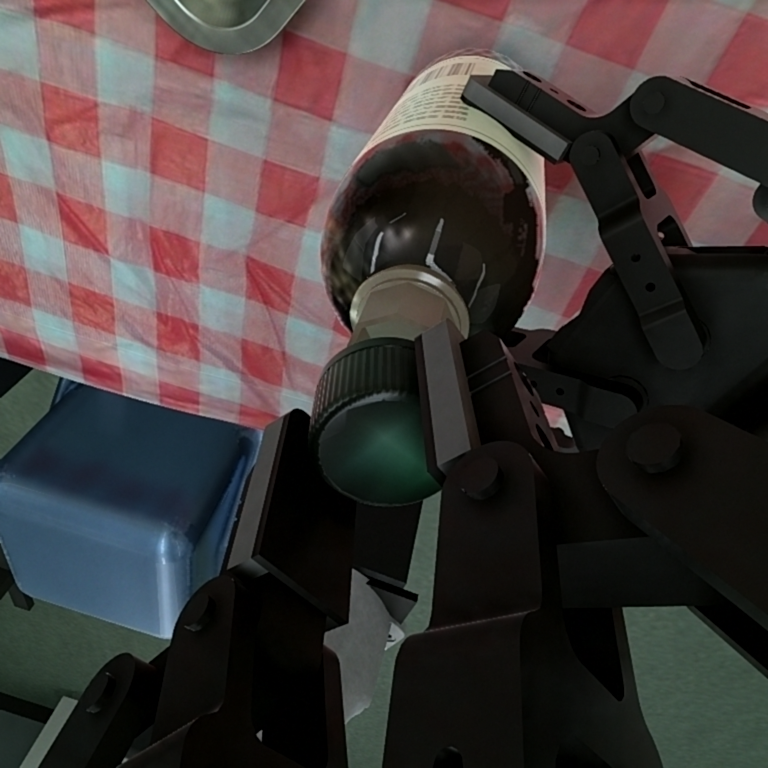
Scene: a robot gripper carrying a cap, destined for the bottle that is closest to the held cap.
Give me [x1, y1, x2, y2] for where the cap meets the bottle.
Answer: [280, 270, 500, 490]
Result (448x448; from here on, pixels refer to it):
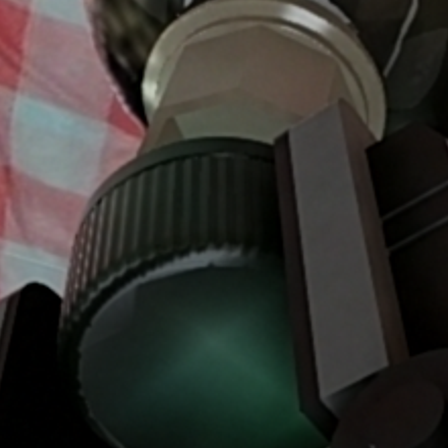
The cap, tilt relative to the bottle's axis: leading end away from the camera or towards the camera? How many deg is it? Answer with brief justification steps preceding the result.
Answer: Leading end at (219, 260)
10 mm back along its center line: (218, 323)
If it were straight, that would be at (197, 327)
The difference has a component of 8.1 px towards the camera
At about 7.5 px/mm, that's 8.1 / 7.5 = 1.1 mm
Its back end leans asin(1.1 / 10) = 6° that way, so its leading end points away from the camera
Answer: Away, 6°
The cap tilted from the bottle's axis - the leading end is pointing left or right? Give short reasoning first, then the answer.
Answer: Leading end at (219, 260)
10 mm back along its center line: (218, 323)
If it were straight, that would be at (197, 327)
The difference has a component of 18.9 px right
At about 10.56 px/mm, that's 18.9 / 10.56 = 1.8 mm
Its back end leans asin(1.8 / 10) = 10° that way, so its leading end points left
Answer: Left
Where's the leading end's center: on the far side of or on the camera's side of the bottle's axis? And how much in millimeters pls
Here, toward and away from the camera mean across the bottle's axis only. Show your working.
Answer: Leading end at (219, 260), bottle at (237, 184)
Gap along the axis ≈ 11.6 mm
Pushed straight on, it lands at (240, 192)
Its miss has a component of 7.3 px away from the camera
Scale that way ≈ 7.25 px/mm
Offset = 7.3 / 7.25 = 1.0 mm
Answer: Far side, 1.0 mm
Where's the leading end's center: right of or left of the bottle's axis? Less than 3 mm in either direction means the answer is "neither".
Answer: neither
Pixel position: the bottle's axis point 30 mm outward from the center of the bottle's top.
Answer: (173, 381)
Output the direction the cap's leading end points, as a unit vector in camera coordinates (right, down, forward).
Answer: [0.01, -0.58, 0.82]
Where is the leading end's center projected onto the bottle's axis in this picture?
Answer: (215, 251)
